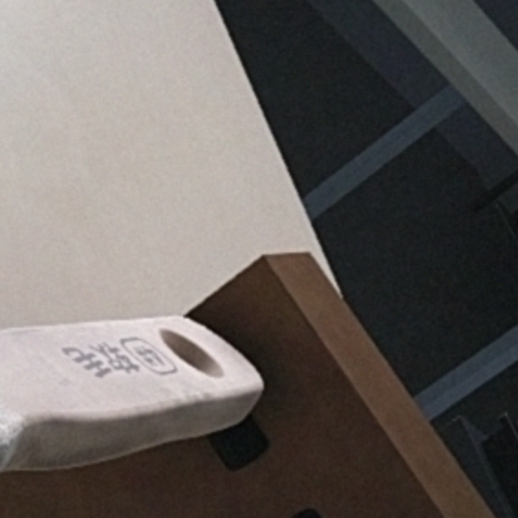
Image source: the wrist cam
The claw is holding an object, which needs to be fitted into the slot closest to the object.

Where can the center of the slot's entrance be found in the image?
[217, 410]

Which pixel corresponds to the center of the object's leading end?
[221, 366]

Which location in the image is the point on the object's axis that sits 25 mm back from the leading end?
[173, 375]

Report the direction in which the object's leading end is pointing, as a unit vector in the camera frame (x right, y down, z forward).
[0.40, -0.03, 0.92]

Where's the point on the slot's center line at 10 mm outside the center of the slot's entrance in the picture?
[200, 416]

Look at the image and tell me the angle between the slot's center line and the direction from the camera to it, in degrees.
22

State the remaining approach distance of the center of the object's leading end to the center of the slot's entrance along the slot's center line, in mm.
5.2 mm

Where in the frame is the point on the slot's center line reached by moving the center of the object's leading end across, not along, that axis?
[208, 413]

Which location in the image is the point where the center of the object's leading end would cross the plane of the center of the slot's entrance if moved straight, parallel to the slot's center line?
[230, 364]

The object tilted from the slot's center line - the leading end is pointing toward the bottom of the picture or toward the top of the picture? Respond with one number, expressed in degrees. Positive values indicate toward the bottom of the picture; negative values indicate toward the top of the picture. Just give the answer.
1

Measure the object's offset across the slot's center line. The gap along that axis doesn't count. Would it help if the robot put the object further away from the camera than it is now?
Yes

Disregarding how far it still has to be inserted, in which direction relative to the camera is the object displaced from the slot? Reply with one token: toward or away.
toward

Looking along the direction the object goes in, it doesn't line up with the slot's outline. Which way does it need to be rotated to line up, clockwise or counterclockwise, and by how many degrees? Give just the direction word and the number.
clockwise 17
